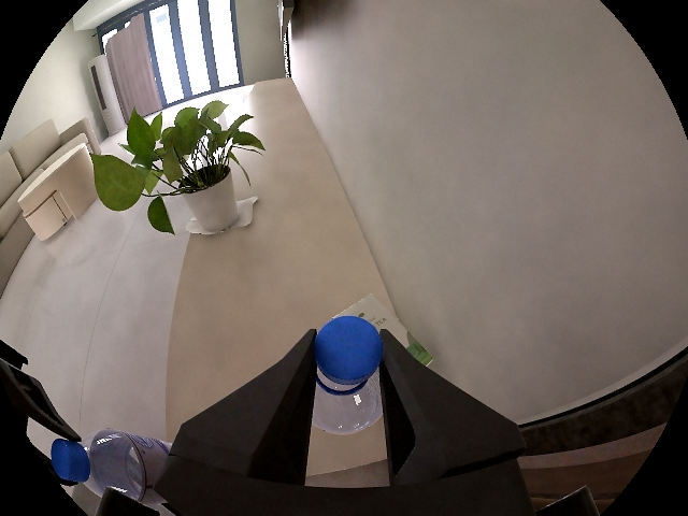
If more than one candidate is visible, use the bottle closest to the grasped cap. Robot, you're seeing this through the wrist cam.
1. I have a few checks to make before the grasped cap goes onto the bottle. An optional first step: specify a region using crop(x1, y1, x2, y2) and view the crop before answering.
crop(300, 310, 410, 420)
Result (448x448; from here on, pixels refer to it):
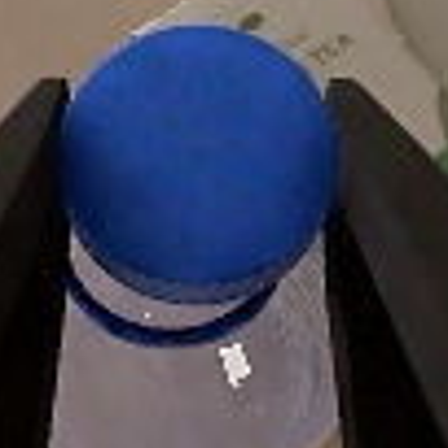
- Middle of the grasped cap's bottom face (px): (196, 178)
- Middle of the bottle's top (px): (170, 203)
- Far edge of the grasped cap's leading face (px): (196, 58)
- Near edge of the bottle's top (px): (168, 311)
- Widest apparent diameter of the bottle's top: 224 px
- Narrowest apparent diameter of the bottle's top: 203 px
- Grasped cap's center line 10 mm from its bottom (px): (198, 154)
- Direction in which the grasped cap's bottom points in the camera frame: [0.00, 0.59, 0.80]
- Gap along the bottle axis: 4 mm
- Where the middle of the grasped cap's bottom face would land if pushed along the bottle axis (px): (196, 189)
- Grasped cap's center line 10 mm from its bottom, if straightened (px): (198, 147)
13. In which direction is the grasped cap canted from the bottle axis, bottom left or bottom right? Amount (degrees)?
0.1° left
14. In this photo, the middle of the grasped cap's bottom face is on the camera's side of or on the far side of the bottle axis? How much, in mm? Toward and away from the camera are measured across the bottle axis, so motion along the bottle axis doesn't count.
2 mm to the far side
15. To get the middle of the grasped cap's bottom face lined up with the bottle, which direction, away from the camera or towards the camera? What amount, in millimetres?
2 mm towards
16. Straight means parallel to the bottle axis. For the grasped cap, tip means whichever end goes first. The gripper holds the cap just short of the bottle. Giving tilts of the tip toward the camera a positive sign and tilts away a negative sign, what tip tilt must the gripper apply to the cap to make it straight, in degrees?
+4.7°
